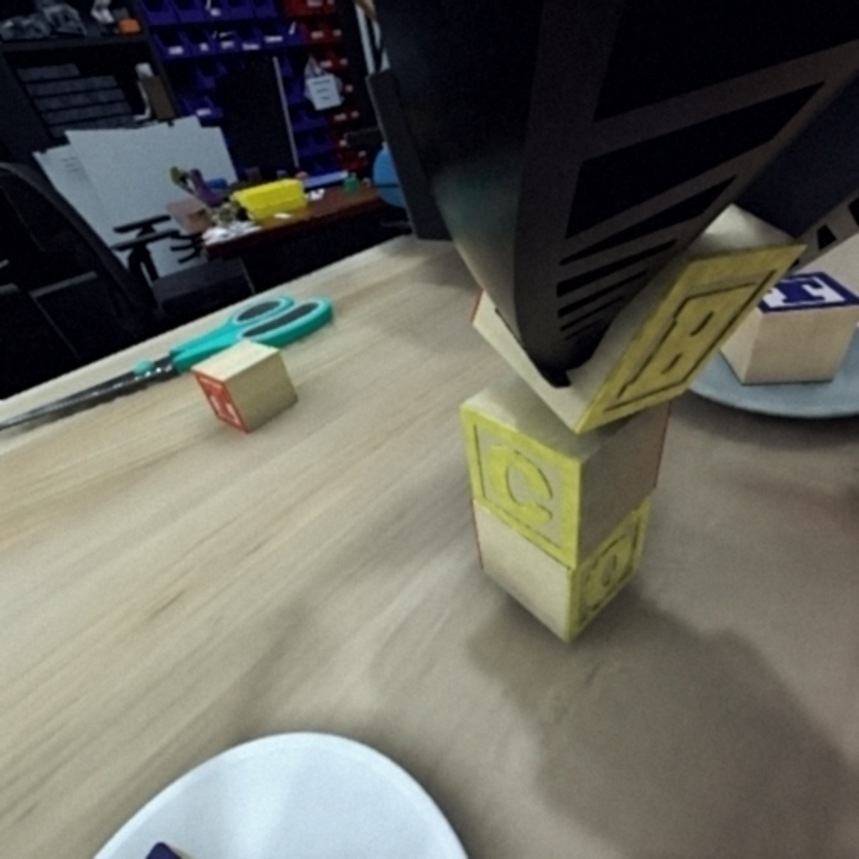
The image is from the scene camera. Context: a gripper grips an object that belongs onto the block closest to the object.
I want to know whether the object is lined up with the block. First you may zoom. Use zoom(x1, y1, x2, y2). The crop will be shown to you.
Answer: zoom(350, 200, 720, 570)
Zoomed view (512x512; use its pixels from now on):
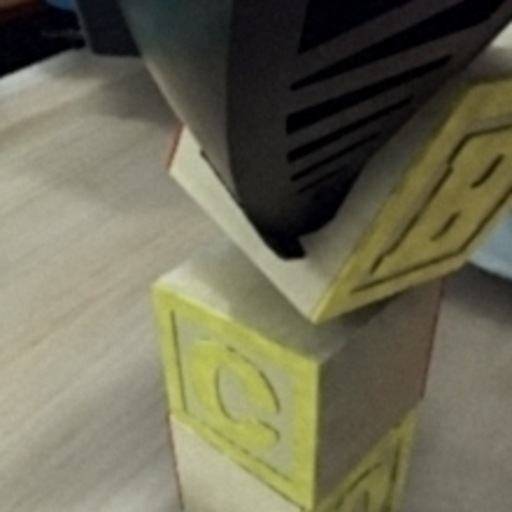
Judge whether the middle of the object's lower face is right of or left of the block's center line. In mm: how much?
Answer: 2.0 mm right
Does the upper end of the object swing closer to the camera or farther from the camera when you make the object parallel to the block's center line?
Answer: farther
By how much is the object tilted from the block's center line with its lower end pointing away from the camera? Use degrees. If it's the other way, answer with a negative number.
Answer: +5.8
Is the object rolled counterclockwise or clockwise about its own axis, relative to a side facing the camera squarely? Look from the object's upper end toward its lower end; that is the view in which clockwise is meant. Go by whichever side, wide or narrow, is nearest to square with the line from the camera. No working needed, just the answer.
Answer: clockwise
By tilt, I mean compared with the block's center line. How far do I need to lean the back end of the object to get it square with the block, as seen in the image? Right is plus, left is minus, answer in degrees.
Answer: -22.8°
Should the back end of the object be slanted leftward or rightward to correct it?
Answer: It should be slanted leftward.
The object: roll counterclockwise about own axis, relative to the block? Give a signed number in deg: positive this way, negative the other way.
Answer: -8.9
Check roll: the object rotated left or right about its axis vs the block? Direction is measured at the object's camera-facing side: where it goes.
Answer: left
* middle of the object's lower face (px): (311, 218)
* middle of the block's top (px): (295, 267)
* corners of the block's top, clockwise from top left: (153, 281), (279, 202), (448, 252), (317, 362)
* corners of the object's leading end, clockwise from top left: (165, 170), (311, 142), (461, 267), (311, 325)
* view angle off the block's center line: 56.7°
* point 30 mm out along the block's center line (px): (298, 50)
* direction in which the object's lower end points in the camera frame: [-0.20, 0.66, 0.72]
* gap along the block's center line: 8.1 mm
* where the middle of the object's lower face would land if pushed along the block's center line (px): (310, 268)
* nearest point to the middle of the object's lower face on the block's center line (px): (296, 218)
